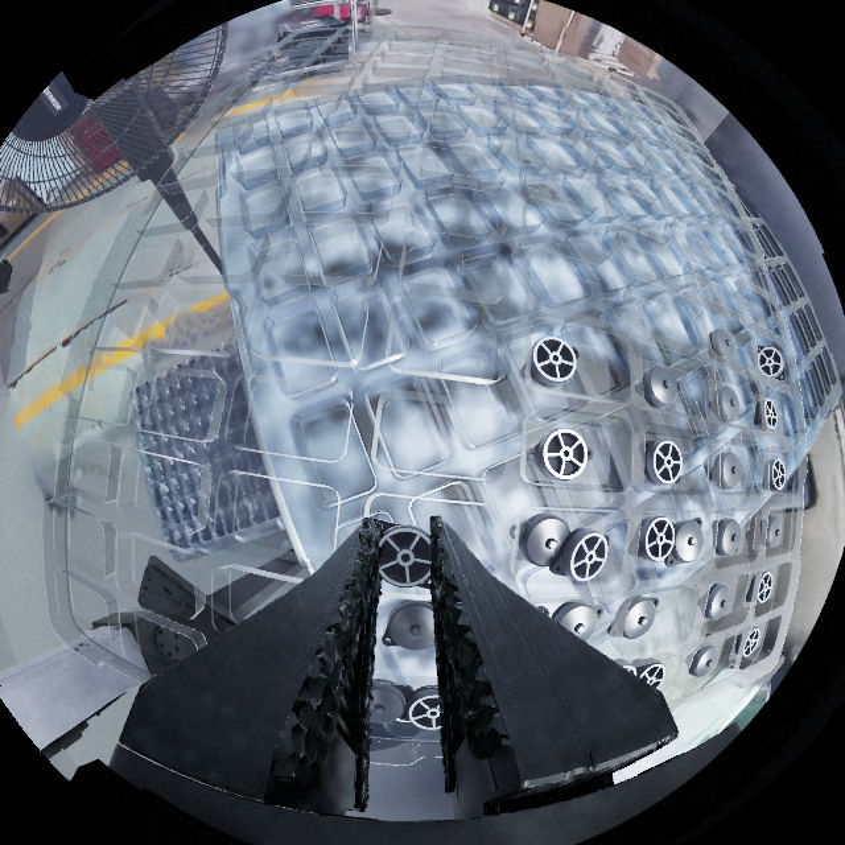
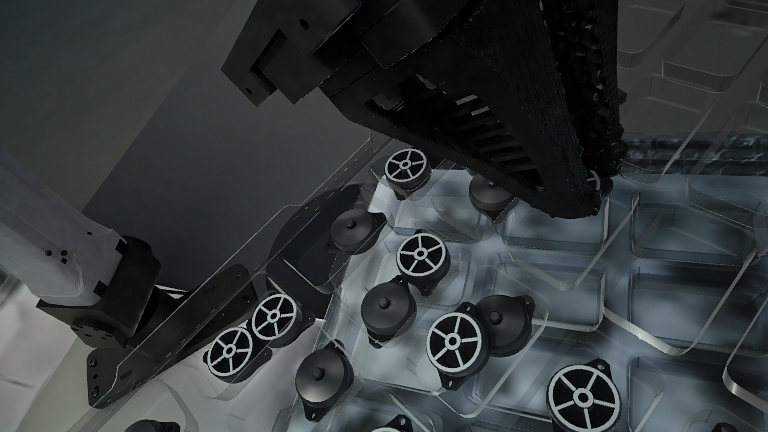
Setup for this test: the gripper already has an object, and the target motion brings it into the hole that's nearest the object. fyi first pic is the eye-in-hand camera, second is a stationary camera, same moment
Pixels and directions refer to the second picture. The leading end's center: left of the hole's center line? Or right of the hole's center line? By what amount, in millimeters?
Left, 0.7 mm
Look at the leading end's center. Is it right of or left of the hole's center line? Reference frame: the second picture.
Left
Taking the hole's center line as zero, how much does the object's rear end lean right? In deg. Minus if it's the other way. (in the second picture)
+2
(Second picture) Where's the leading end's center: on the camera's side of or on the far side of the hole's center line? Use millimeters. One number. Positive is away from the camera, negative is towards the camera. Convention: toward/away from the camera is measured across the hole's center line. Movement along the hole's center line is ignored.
+8.3
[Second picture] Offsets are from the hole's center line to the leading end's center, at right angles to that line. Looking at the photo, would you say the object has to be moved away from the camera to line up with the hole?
No
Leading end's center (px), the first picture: [405, 554]
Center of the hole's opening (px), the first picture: [429, 540]
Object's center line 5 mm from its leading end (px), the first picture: [405, 556]
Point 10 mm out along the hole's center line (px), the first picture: [432, 546]
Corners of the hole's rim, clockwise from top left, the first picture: [365, 490], [499, 503], [490, 584], [356, 573]
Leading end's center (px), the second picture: [569, 195]
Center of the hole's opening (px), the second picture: [571, 217]
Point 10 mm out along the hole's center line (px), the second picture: [571, 199]
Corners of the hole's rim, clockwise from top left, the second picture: [570, 158], [646, 190], [571, 287], [497, 244]
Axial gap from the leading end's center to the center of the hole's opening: 1.2 mm
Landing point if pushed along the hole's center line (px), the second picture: [569, 197]
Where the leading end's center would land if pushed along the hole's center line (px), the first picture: [405, 553]
